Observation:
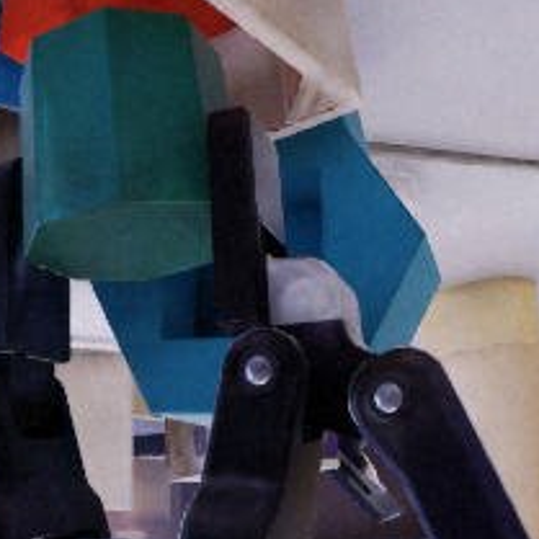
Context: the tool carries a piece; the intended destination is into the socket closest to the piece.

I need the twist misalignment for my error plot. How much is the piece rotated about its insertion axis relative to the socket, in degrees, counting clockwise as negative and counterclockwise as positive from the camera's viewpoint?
10°
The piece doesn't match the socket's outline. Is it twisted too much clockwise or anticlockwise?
anticlockwise
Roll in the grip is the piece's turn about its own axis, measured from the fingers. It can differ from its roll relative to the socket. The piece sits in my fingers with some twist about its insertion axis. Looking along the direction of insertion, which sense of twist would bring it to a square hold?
Clockwise
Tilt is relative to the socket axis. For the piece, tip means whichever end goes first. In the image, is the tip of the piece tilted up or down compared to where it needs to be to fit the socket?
up
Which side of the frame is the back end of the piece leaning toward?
Left
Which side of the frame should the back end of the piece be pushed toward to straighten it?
Right
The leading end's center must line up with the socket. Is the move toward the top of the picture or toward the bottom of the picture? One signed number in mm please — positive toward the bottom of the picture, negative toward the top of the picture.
2.6
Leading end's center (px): (173, 185)
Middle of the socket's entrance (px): (241, 254)
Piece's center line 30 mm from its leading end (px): (98, 130)
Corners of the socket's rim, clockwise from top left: (168, 187), (319, 166), (324, 330), (160, 340)
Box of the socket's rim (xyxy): [160, 166, 324, 340]
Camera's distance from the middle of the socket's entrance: 19.5 cm
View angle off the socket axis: 26°
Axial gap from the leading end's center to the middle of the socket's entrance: 42.6 mm
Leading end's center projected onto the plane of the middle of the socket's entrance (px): (240, 245)
